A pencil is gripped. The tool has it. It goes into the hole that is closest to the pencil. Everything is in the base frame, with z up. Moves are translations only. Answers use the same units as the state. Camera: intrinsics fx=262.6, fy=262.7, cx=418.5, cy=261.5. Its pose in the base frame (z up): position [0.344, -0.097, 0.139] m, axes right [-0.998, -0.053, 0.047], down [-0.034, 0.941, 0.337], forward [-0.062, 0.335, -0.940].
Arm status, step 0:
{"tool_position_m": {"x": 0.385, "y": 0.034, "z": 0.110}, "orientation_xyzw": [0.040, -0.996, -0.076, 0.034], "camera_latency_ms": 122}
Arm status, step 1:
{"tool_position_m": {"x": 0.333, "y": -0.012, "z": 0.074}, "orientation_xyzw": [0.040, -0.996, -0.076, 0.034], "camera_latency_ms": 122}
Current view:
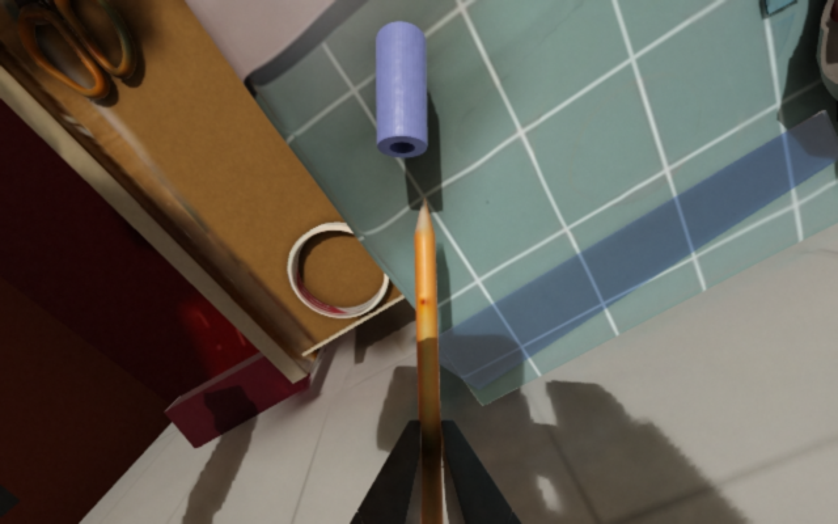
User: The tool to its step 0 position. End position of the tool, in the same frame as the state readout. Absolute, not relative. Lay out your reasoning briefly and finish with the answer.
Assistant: Now at {"x": 0.333, "y": -0.012, "z": 0.074}
Move by {"x": 0.052, "y": 0.046, "z": 0.036}
x: 0.333 + 0.052 = 0.385
y: -0.012 + 0.046 = 0.034
z: 0.074 + 0.036 = 0.110
So: {"x": 0.385, "y": 0.034, "z": 0.110}
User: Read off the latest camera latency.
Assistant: 122 ms
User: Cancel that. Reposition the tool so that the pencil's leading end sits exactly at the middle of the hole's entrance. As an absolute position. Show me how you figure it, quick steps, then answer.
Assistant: Now at {"x": 0.333, "y": -0.012, "z": 0.074}
Move by {"x": 0.008, "y": -0.016, "z": -0.001}
x: 0.333 + 0.008 = 0.341
y: -0.012 - 0.016 = -0.028
z: 0.074 - 0.001 = 0.073
So: {"x": 0.341, "y": -0.028, "z": 0.073}
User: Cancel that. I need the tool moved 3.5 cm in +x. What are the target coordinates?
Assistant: {"x": 0.368, "y": -0.012, "z": 0.074}
